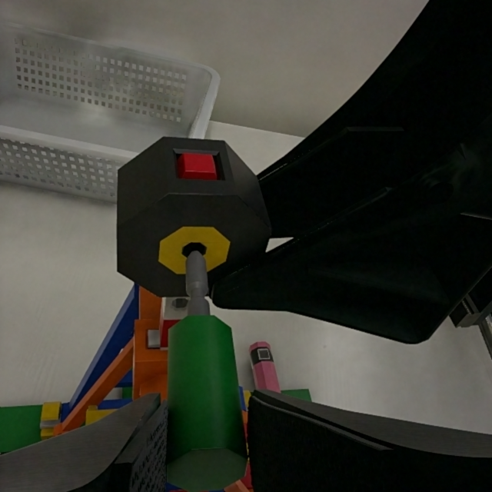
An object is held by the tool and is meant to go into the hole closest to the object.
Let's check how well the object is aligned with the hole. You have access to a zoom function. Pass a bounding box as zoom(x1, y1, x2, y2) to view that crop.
zoom(120, 220, 280, 380)
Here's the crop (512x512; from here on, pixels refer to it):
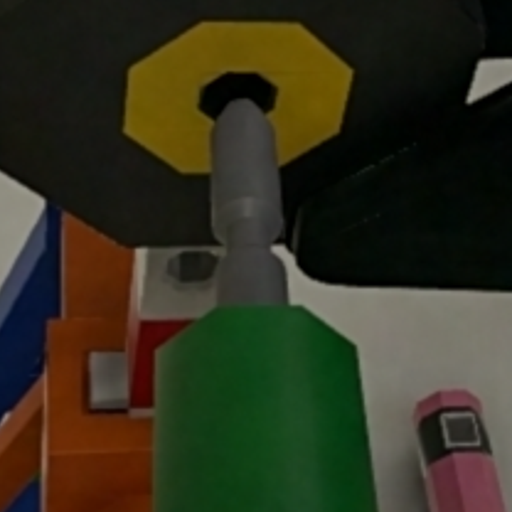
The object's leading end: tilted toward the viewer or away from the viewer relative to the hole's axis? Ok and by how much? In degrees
11.2° away
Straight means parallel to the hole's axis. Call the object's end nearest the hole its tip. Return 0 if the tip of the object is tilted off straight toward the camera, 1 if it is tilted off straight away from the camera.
1
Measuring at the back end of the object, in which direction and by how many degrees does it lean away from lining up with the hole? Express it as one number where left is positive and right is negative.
+2.9°
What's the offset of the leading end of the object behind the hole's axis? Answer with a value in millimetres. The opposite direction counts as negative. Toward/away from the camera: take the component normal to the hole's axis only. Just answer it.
-7
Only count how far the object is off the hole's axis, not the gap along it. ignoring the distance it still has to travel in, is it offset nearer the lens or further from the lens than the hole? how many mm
nearer the lens, 7 mm
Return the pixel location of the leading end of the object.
(241, 109)
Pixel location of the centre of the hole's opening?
(238, 100)
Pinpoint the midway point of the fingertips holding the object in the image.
(274, 510)
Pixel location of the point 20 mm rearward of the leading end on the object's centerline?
(249, 255)
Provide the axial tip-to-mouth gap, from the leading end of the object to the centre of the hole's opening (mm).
7
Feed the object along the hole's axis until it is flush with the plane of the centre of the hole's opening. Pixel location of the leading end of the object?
(233, 55)
